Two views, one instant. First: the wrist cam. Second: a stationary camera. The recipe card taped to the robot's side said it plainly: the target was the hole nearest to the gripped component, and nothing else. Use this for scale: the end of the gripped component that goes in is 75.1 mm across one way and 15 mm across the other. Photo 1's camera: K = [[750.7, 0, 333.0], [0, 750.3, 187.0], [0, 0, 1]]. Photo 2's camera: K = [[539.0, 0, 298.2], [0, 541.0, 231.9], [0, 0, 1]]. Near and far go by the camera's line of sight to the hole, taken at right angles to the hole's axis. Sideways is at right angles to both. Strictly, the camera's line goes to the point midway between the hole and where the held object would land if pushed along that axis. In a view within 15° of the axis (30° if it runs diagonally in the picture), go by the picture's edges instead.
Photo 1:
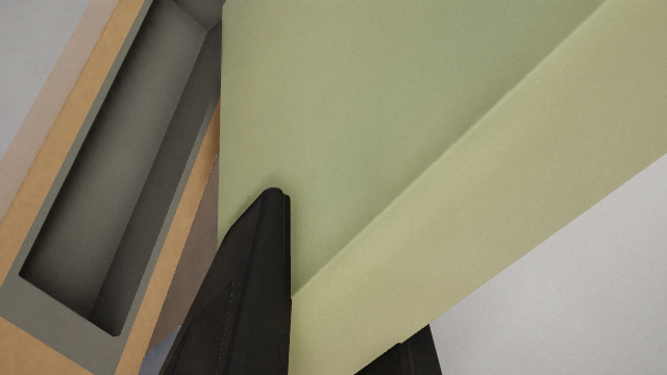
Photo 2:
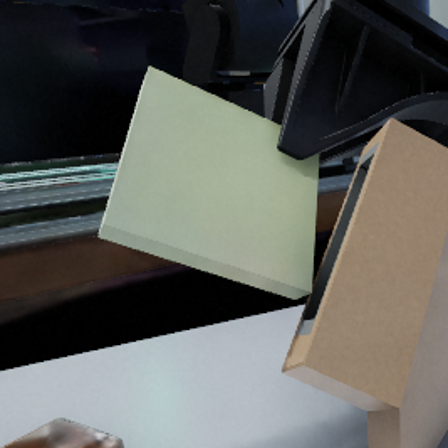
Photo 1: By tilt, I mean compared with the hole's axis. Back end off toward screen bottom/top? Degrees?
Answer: Toward screen top, 13°
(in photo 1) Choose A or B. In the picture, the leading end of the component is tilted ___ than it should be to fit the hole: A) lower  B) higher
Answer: A
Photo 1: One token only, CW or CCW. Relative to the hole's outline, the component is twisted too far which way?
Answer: CCW
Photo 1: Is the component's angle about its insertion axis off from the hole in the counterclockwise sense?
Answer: Yes.
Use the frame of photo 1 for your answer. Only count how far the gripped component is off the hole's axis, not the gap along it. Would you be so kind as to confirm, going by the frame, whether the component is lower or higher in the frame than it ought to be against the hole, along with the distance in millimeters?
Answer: Lower, 18 mm
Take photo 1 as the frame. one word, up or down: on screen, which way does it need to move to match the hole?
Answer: up
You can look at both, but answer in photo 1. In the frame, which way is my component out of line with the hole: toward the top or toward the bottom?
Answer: bottom
